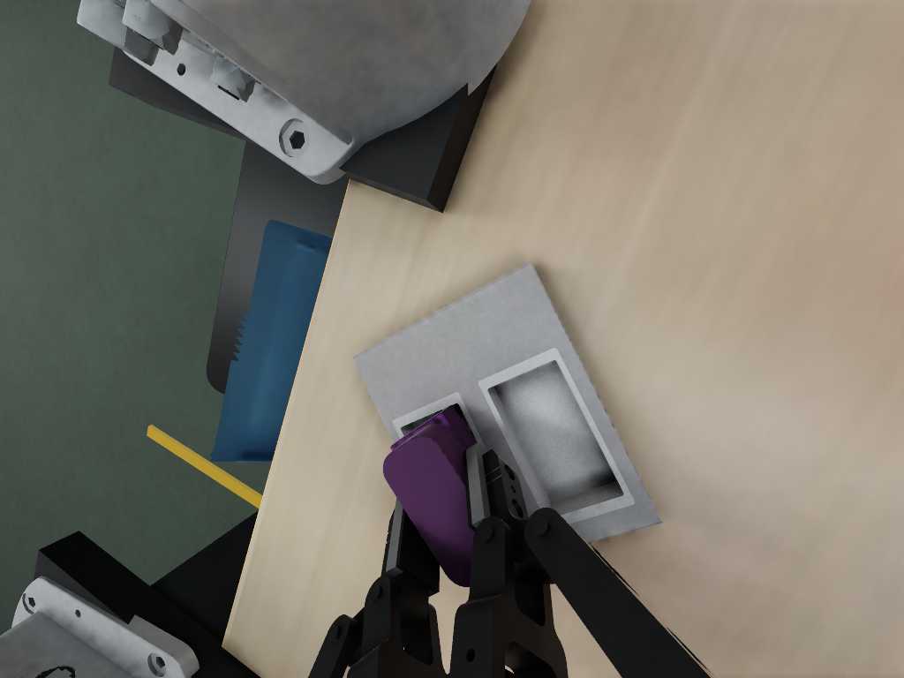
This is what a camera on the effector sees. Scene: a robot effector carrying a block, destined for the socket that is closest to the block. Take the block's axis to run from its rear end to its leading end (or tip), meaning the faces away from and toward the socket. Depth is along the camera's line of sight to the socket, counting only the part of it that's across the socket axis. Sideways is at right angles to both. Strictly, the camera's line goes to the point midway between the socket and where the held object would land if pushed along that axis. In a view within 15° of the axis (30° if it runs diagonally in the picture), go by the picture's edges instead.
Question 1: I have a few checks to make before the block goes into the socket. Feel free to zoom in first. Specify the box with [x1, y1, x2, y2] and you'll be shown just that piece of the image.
[300, 340, 610, 650]
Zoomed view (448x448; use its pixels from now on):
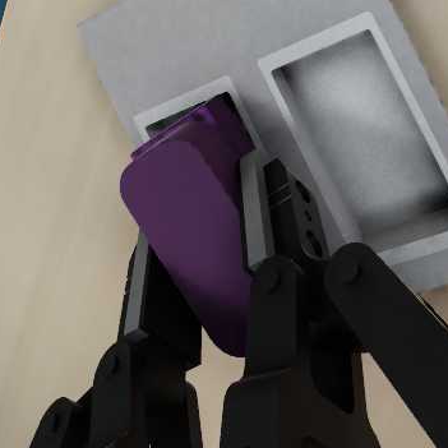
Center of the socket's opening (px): (227, 196)
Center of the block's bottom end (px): (236, 197)
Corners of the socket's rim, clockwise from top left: (144, 127), (228, 89), (317, 271), (227, 299)
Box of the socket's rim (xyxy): [144, 89, 317, 299]
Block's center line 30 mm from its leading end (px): (208, 244)
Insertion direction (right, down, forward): [0.28, -0.10, 0.96]
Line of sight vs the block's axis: 28 degrees
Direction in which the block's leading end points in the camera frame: [0.29, -0.06, 0.96]
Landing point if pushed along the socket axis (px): (238, 193)
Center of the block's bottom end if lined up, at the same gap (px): (225, 200)
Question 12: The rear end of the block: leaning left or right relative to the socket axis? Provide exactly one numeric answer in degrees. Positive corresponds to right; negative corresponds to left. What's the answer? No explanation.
-2
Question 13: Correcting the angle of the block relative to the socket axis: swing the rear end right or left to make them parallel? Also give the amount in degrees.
Right, 2 degrees
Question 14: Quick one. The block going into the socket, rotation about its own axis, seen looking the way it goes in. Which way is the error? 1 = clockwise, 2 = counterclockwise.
2
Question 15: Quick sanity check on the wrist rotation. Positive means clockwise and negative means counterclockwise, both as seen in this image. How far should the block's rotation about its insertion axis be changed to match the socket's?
10°
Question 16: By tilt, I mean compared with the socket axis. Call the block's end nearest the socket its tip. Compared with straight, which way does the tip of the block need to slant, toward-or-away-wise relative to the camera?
Toward the camera
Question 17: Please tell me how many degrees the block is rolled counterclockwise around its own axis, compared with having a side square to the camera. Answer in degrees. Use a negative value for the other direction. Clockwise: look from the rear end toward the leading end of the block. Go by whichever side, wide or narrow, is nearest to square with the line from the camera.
-24
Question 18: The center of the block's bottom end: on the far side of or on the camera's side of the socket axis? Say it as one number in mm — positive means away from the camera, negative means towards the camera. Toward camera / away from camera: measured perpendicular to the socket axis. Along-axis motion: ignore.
-3
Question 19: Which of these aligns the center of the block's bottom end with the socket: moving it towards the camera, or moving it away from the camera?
Away
